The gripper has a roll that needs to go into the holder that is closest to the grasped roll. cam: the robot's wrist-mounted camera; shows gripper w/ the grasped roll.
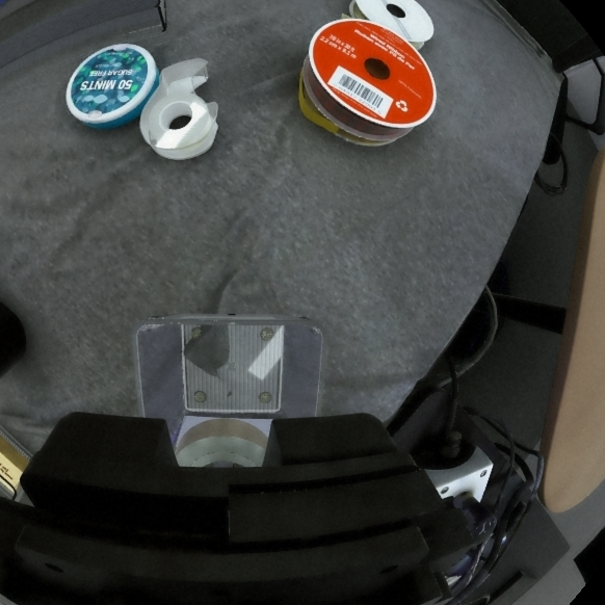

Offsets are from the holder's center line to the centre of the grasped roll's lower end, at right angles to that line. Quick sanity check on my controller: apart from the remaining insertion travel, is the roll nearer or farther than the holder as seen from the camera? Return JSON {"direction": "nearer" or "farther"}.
{"direction": "farther"}
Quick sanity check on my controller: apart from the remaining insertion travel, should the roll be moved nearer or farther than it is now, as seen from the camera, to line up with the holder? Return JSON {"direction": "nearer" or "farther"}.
{"direction": "nearer"}
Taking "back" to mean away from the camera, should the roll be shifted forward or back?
forward
